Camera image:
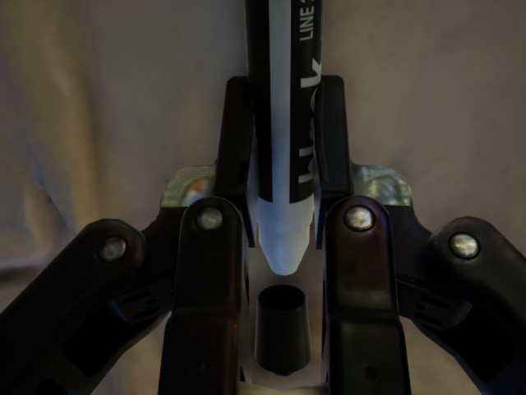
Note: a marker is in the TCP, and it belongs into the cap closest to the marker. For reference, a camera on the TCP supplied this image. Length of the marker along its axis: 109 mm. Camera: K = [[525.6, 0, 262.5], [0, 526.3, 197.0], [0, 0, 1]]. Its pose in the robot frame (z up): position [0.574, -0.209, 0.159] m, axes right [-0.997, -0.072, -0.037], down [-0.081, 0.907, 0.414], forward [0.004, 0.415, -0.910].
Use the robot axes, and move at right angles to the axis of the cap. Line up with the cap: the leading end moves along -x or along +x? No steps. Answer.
+x
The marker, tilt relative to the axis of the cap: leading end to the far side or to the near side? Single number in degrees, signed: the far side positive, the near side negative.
10
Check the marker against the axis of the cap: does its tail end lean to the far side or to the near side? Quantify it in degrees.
10° to the near side
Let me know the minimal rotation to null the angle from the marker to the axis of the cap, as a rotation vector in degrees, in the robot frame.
[10, 1, 1]
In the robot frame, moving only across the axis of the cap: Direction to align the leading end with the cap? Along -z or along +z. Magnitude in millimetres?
6 mm -z
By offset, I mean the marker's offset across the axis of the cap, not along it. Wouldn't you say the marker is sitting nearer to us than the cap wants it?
Yes
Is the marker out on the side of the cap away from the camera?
No
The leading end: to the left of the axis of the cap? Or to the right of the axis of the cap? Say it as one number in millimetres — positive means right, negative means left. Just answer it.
1
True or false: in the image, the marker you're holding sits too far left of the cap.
False
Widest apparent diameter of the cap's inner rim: 45 px
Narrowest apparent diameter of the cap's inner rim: 26 px
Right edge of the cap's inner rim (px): (304, 297)
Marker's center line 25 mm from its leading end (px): (284, 196)
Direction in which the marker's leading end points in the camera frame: [0.02, 0.83, 0.56]
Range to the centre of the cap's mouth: 17.3 cm
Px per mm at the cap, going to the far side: 1.8
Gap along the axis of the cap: 16 mm
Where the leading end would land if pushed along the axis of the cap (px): (285, 309)
